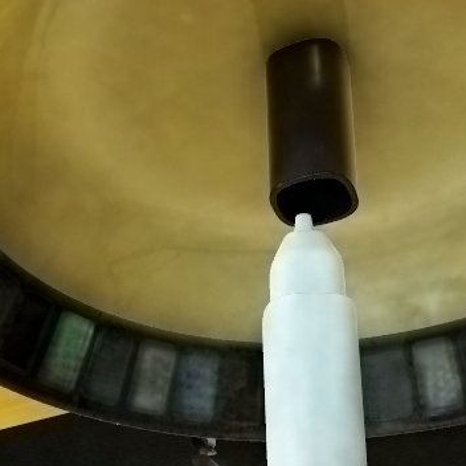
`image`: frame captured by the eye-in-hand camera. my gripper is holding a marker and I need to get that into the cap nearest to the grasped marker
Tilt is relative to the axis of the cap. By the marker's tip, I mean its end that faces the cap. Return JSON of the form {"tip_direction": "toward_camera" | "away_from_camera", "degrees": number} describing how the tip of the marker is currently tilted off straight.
{"tip_direction": "away_from_camera", "degrees": 4.3}
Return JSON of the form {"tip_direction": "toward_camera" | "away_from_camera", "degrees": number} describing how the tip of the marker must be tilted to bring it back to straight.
{"tip_direction": "toward_camera", "degrees": 4.3}
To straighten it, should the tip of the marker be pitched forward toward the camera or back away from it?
The tip should be pitched forward toward the camera.
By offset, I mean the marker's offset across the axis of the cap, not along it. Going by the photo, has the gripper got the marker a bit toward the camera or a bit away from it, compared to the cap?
A bit toward the camera, 2.0 mm.
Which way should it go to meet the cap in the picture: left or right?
Right
